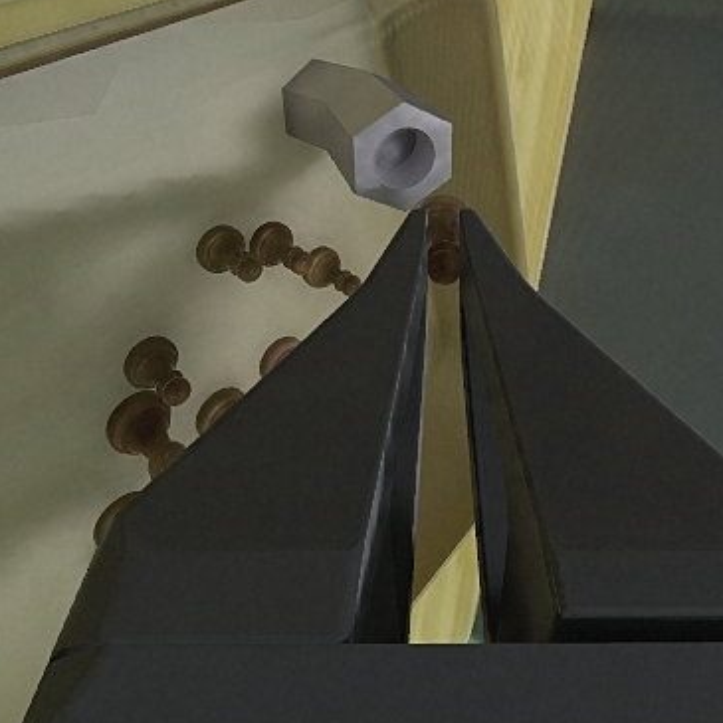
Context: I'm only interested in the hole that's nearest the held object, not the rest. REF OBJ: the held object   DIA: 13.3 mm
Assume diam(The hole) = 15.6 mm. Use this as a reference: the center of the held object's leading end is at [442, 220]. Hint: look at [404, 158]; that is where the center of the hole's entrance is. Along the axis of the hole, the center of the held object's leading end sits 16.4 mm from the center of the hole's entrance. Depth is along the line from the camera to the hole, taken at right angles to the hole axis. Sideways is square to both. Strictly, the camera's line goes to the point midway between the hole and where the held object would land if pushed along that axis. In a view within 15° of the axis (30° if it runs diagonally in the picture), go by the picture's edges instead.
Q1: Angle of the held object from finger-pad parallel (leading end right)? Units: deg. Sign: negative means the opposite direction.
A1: 0
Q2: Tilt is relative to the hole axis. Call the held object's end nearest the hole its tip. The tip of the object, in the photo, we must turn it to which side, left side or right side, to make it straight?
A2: left
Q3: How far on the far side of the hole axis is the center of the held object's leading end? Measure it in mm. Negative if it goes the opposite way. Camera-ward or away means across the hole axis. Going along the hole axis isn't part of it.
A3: 8.5
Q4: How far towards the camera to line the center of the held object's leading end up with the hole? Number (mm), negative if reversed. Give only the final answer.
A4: 8.5
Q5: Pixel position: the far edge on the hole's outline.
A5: [423, 179]
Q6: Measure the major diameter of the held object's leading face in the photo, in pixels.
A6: 60 px
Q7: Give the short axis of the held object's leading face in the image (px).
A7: 53 px
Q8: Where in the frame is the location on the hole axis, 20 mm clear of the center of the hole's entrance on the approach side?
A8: [437, 194]
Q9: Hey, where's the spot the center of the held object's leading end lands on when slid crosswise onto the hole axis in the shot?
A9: [431, 187]
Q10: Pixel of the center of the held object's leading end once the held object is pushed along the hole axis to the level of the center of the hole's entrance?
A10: [415, 189]
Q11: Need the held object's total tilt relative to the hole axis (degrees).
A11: 23°
